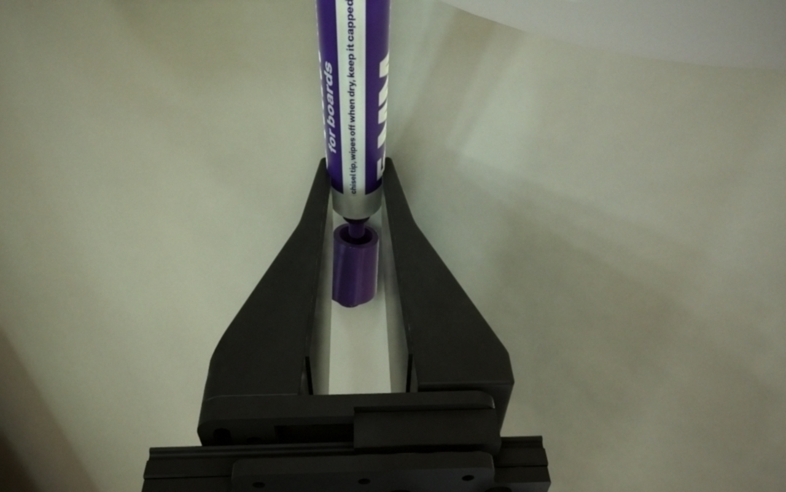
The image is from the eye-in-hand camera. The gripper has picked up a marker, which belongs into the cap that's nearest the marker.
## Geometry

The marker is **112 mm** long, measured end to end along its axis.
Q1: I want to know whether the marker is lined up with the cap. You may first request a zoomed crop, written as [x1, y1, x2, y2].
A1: [290, 120, 420, 250]
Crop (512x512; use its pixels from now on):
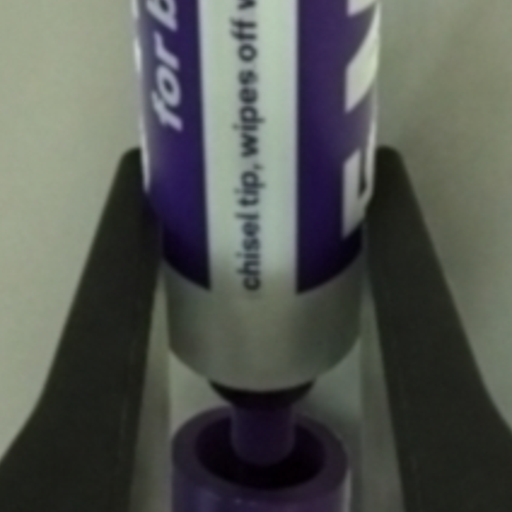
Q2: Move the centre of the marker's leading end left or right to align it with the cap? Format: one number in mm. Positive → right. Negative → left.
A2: 0
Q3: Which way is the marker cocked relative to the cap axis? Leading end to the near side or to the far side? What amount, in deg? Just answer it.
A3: 20° to the far side
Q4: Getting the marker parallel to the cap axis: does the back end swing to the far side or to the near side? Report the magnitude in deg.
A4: 20° to the far side
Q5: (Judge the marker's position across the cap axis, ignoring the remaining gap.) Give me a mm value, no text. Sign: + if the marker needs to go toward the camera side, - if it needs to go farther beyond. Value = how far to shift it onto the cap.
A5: -2
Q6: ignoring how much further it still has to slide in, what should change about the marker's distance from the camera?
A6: make it farther
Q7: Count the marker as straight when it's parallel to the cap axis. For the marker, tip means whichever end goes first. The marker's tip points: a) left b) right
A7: b
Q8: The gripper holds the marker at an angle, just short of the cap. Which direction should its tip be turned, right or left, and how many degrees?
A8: Left, 4 degrees
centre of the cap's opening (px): (260, 451)
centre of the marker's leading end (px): (263, 455)
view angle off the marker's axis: 36°
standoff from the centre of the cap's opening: 1 mm
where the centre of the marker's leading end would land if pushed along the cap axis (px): (262, 467)
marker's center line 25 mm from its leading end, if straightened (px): (292, 190)
